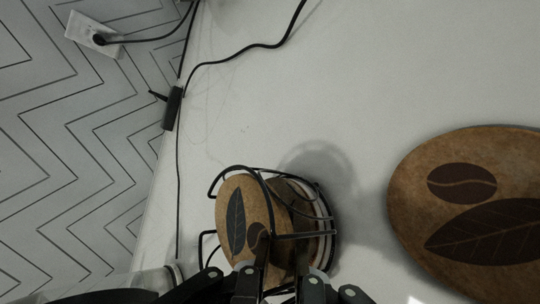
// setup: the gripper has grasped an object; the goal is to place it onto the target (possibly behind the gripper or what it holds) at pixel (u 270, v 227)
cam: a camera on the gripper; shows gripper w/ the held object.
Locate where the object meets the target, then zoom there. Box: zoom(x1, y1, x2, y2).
zoom(170, 114, 360, 304)
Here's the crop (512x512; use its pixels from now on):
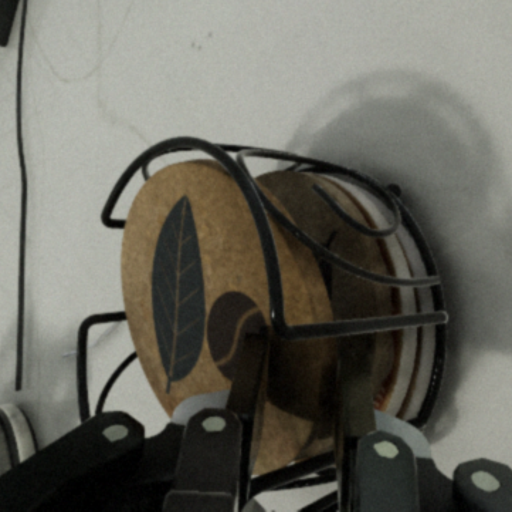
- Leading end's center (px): (220, 305)
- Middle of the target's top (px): (270, 304)
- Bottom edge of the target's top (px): (276, 462)
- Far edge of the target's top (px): (193, 308)
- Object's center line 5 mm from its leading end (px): (208, 310)
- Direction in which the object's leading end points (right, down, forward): [0.69, -0.07, 0.72]
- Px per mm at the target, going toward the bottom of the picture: 2.9
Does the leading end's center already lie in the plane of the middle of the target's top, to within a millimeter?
No
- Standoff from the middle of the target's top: 26.1 mm
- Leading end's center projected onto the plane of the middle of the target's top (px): (277, 302)
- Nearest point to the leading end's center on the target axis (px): (212, 307)
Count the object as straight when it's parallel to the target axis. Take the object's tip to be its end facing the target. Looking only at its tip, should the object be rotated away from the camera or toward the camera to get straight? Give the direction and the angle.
Toward the camera, 2°
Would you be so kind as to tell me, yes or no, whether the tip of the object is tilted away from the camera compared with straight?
Yes
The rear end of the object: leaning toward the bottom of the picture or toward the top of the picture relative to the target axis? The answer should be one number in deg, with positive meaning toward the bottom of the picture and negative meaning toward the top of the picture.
16
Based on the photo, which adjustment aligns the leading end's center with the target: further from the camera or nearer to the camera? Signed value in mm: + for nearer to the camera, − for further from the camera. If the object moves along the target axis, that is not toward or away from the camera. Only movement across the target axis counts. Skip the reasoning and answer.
-4.3
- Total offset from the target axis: 4.4 mm
